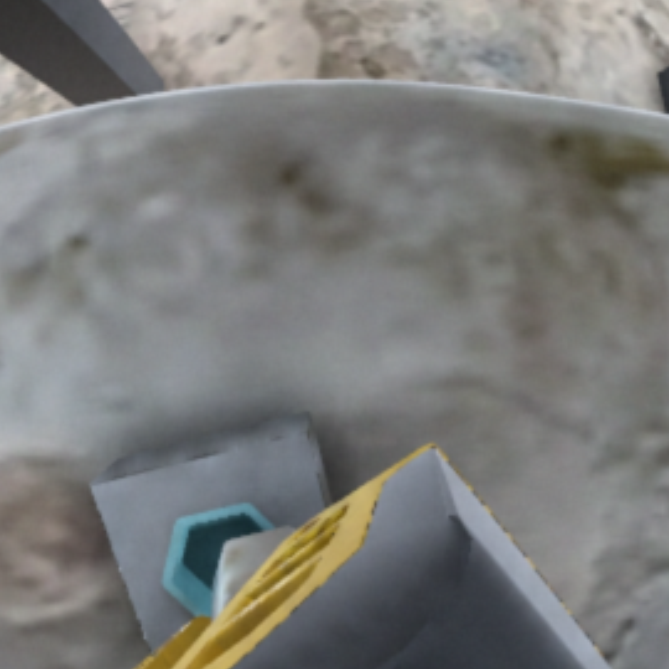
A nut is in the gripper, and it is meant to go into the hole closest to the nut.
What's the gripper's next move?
Swing the nut's back end 11° left and 15° toward the camera, pivoting on its leading end. Shift the nut 6.7 mm left and 3.5 mm away from the camera. Then slide it straight in.
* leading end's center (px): [272, 574]
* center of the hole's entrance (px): [230, 570]
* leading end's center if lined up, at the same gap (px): [226, 584]
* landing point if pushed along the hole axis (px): [274, 561]
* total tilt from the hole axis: 18°
